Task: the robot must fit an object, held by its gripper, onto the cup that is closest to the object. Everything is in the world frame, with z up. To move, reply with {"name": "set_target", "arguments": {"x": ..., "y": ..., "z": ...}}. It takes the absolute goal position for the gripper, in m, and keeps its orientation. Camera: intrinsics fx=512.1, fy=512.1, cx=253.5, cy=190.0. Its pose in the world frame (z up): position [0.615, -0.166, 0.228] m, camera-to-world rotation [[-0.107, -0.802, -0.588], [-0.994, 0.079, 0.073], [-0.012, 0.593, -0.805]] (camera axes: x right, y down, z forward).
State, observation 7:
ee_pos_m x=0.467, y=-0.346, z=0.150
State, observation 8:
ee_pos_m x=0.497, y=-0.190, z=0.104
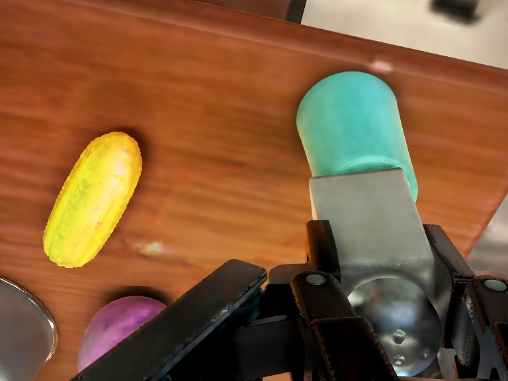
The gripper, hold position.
{"name": "set_target", "arguments": {"x": 0.497, "y": -0.190, "z": 0.104}}
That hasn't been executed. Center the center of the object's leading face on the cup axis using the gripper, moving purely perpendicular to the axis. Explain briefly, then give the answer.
Now at x=0.497, y=-0.190, z=0.104
Move by x=0.001, y=-0.006, z=0.000
x: 0.497 + 0.001 = 0.498
y: -0.190 - 0.006 = -0.196
z: 0.104 + 0.000 = 0.104
Final answer: {"name": "set_target", "arguments": {"x": 0.498, "y": -0.196, "z": 0.104}}
